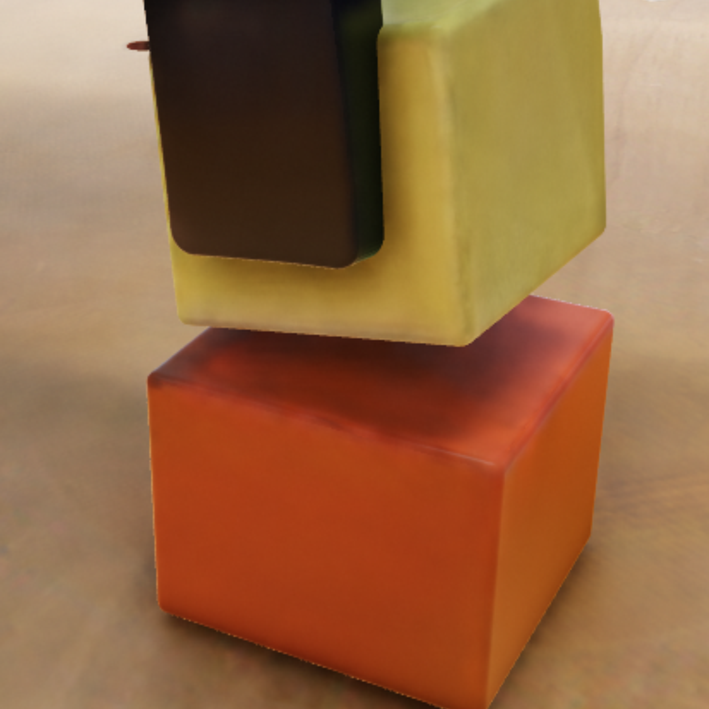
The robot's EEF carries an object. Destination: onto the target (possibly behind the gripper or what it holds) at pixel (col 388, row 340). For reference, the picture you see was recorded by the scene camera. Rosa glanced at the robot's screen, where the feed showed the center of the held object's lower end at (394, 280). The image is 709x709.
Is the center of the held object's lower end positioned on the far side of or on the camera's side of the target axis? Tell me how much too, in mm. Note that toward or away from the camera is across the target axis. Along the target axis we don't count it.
0.4 mm to the far side
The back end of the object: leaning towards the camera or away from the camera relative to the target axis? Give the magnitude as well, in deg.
4° away
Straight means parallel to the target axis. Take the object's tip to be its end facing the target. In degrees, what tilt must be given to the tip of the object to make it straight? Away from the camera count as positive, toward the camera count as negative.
+4°
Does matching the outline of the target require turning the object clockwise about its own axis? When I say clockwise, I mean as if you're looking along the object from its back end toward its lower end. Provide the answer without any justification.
No
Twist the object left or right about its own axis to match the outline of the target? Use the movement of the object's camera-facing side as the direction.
Right
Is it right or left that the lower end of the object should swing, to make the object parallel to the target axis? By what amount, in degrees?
12° left
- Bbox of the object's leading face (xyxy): [176, 227, 617, 351]
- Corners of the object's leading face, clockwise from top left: (176, 328), (339, 227), (617, 232), (469, 351)
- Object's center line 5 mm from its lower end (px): (386, 233)
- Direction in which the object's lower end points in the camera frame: [0.21, 0.91, 0.35]
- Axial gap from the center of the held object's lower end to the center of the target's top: 6.4 mm
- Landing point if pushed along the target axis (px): (392, 338)
